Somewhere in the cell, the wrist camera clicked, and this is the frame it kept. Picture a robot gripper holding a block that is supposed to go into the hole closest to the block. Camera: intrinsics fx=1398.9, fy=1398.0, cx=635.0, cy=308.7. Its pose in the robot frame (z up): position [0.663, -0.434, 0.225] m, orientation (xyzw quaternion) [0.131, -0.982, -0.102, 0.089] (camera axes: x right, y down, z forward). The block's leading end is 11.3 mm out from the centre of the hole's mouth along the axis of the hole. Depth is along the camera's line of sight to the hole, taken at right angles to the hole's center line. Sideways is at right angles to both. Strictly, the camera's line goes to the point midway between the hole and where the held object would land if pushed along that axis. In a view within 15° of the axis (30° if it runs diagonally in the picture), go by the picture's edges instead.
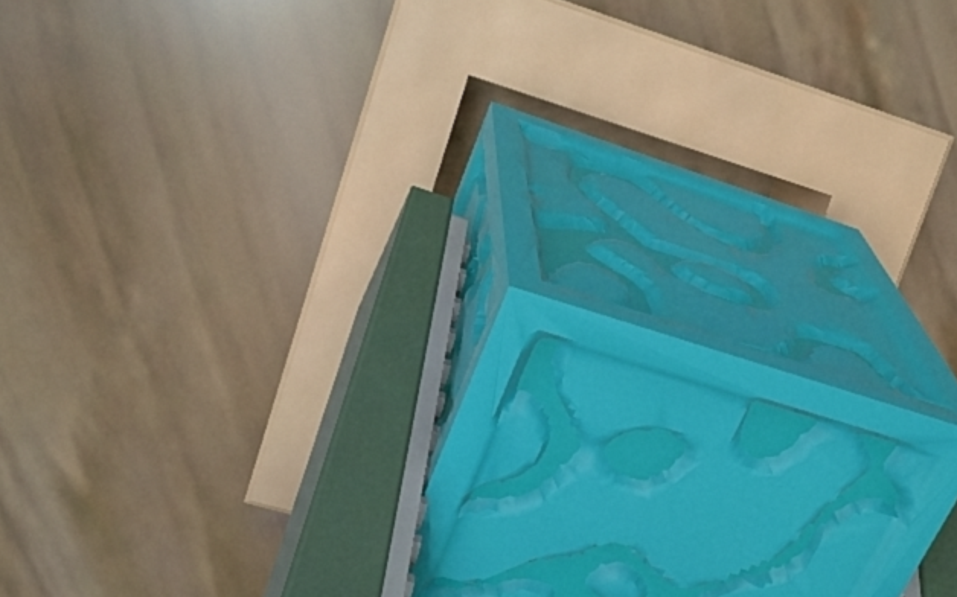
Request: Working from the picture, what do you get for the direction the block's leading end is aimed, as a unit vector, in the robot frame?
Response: [0.05, -0.24, -0.97]
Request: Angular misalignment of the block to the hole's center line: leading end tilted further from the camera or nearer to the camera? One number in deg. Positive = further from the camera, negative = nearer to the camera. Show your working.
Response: If it were straight, the block would be seen about 16° from end-on
It's seen about 29° from end-on
Its rear end leans 29 - 16 = 13° further from the camera, so its leading end points nearer to the camera
Answer: -13
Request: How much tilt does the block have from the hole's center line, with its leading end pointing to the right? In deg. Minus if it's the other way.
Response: 7
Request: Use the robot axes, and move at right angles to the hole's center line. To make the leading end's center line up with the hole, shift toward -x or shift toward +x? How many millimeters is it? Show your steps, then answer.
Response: Move to the right ≈ -0.4 mm, along [-0.74, -0.68, 0.00]
Move further from the camera ≈ 0.0 mm, along [-0.68, 0.74, 0.00]
x: -0.4 × -0.74 + 0.0 × -0.68 = 0.3 mm
Answer: 0.3 mm +x
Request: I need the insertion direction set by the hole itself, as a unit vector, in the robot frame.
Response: [0.00, 0.00, -1.00]
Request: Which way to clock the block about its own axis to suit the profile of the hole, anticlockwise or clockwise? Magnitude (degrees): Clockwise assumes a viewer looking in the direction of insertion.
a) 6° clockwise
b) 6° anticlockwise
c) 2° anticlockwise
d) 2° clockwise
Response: c
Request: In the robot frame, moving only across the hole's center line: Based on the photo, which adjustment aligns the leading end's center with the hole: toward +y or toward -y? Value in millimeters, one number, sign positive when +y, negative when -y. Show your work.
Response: Move to the right ≈ -0.4 mm, along [-0.74, -0.68, 0.00]
Move further from the camera ≈ 0.0 mm, along [-0.68, 0.74, 0.00]
y: -0.4 × -0.68 + 0.0 × 0.74 = 0.3 mm
Answer: 0.3
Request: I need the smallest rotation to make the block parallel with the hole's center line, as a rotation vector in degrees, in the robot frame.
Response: [14, 3, 0]
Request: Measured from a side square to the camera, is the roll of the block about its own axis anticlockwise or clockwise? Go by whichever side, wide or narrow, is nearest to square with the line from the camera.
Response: Clockwise
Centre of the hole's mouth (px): (594, 318)
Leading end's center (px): (607, 336)
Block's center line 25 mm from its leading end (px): (629, 439)
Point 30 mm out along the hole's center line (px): (624, 377)
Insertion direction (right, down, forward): [-0.15, -0.22, 0.96]
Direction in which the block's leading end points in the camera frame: [-0.12, -0.45, 0.88]
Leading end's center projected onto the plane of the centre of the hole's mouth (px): (596, 316)
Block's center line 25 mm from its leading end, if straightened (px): (635, 390)
